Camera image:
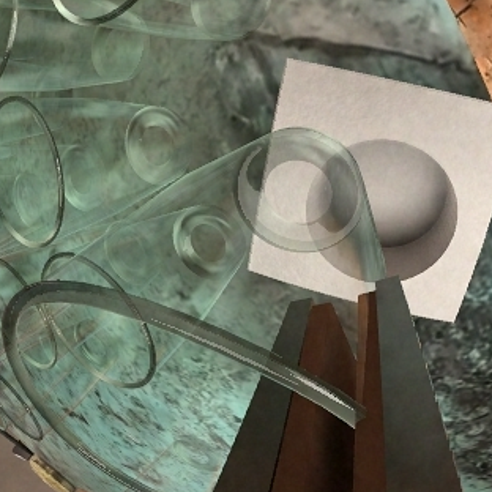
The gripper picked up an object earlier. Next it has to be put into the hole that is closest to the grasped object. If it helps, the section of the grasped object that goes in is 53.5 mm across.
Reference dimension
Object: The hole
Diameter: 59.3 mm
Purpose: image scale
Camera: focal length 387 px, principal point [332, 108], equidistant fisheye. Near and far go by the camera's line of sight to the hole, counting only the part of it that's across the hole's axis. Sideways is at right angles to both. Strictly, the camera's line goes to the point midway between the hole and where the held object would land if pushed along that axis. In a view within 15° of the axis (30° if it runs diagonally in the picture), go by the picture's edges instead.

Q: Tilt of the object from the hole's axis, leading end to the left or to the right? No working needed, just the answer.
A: left
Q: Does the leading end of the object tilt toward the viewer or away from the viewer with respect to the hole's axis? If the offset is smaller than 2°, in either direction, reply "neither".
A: toward
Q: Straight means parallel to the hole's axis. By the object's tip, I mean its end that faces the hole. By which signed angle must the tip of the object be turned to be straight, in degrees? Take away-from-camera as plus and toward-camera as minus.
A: +5°
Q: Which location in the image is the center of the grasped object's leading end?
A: [300, 186]
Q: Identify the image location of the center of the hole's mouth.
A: [380, 215]
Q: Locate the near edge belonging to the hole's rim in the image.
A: [420, 149]
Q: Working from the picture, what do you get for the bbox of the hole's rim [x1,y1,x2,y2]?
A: [306, 139, 457, 283]
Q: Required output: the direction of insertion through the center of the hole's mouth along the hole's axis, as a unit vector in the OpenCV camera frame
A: [0.18, -0.03, 0.98]
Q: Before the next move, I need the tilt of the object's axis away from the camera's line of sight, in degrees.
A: 24
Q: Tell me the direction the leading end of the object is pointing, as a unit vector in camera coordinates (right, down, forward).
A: [0.10, -0.18, 0.98]
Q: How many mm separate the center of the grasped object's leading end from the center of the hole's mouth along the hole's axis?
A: 10.7 mm
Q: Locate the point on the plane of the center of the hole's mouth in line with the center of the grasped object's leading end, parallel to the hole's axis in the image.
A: [307, 180]
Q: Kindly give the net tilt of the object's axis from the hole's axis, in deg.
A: 9
